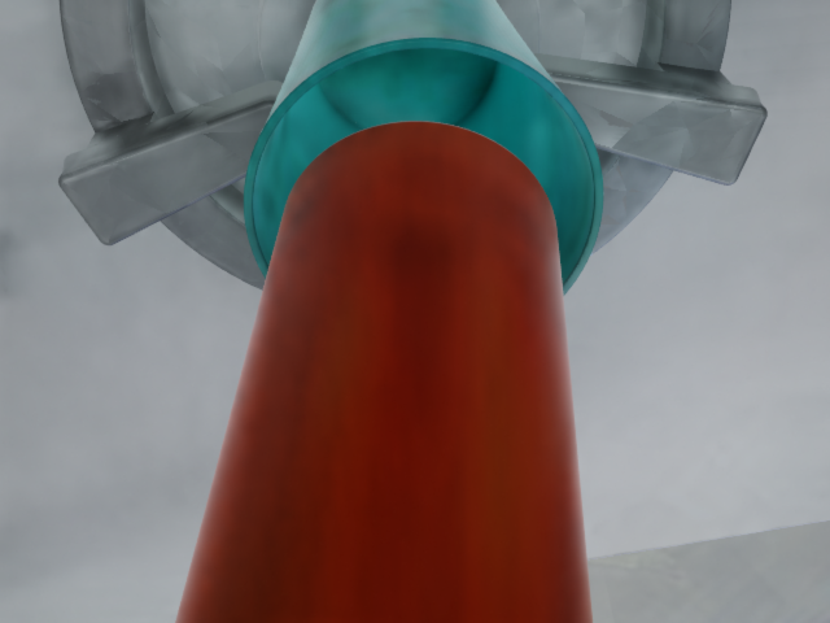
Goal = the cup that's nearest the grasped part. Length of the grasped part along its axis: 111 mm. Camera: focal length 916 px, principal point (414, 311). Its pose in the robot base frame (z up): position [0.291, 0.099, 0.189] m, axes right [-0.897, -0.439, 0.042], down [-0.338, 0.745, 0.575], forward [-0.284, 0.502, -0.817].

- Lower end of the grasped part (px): (419, 239)
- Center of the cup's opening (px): (424, 216)
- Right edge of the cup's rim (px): (595, 200)
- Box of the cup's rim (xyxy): [253, 51, 594, 351]
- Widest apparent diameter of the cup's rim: 343 px
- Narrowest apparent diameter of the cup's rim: 299 px
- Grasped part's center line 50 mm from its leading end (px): (392, 560)
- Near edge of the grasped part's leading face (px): (405, 115)
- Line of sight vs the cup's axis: 29.4°
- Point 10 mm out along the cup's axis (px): (428, 255)
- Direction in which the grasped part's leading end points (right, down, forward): [0.05, -0.63, 0.77]
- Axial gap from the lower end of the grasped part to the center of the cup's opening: 5 mm
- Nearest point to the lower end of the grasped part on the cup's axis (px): (426, 234)
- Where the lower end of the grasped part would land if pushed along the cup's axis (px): (417, 221)

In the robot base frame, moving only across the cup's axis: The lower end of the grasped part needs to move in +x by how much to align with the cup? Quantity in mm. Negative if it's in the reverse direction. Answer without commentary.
-1

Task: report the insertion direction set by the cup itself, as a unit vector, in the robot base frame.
[0.00, 0.00, -1.00]

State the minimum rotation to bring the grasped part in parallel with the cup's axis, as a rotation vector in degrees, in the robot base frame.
[6, -3, 0]

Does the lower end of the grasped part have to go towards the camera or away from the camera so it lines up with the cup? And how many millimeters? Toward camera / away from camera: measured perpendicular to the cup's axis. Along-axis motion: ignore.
Towards, 1 mm

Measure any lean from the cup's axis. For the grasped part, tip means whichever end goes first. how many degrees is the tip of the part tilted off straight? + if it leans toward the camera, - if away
+3.9°

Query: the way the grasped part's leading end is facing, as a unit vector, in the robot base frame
[-0.05, -0.11, -0.99]

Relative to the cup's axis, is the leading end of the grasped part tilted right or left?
Right
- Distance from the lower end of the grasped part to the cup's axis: 1 mm
